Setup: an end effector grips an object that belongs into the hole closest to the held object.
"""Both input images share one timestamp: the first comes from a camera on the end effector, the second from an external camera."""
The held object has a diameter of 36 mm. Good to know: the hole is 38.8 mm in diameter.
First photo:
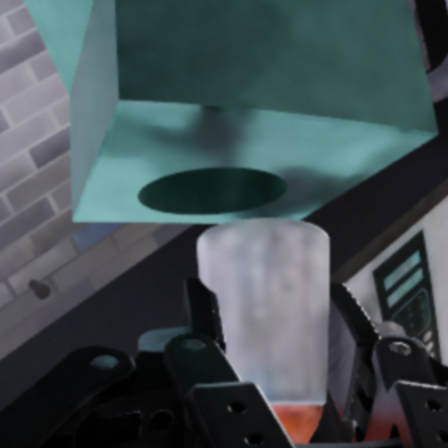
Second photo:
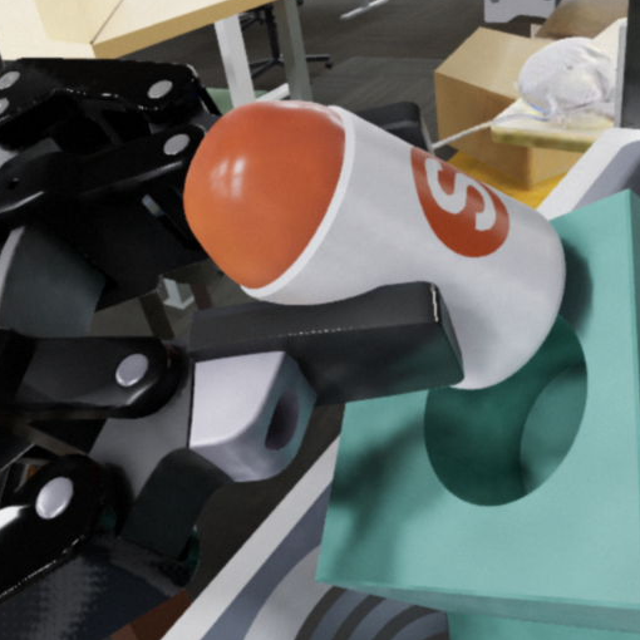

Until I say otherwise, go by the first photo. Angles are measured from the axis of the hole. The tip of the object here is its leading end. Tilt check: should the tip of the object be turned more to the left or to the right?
left
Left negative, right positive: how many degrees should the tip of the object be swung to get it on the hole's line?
-3°
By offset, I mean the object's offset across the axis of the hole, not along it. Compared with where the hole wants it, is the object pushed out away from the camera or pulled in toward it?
Pushed out
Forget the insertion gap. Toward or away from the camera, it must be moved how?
Toward the camera
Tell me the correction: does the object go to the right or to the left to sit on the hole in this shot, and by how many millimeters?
To the left, 12.3 millimeters
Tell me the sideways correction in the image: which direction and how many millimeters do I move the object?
Left, 12.3 mm
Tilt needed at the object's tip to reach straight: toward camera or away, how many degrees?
Toward, 2°
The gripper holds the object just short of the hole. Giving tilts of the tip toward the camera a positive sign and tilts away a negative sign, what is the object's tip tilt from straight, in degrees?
-2°
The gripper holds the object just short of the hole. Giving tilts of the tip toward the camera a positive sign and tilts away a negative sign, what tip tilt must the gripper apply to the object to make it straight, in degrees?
+2°
